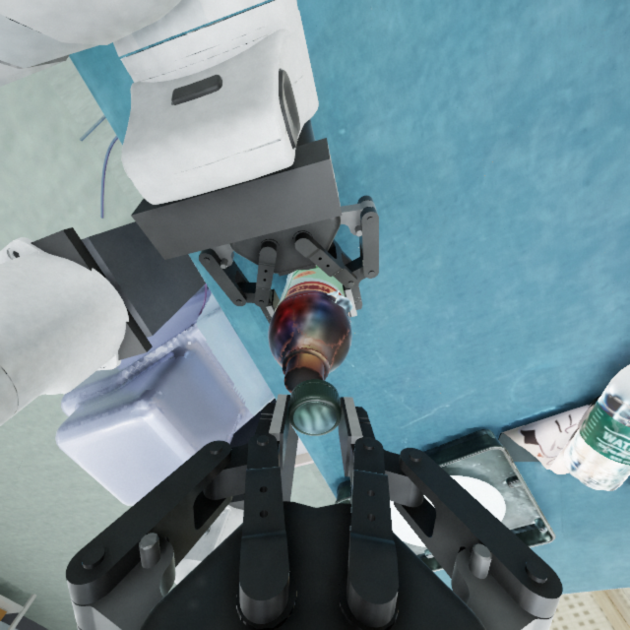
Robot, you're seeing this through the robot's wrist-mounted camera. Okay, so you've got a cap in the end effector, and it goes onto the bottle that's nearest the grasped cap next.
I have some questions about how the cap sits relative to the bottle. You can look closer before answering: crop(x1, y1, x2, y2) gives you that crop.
crop(270, 330, 400, 460)
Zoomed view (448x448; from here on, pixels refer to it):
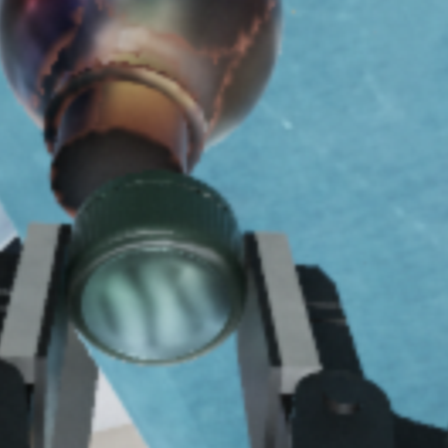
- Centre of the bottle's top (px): [117, 181]
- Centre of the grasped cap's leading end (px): [155, 236]
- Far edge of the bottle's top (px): [112, 233]
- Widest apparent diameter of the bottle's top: 137 px
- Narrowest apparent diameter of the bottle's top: 107 px
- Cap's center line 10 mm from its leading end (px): [155, 279]
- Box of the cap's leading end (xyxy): [71, 168, 240, 299]
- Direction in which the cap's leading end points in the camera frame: [0.00, -0.45, 0.89]
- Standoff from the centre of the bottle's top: 16 mm
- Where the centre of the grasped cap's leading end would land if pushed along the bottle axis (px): [160, 173]
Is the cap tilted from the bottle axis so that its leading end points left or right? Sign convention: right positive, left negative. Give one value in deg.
-3
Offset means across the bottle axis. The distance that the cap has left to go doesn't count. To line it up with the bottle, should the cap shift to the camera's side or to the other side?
the other side
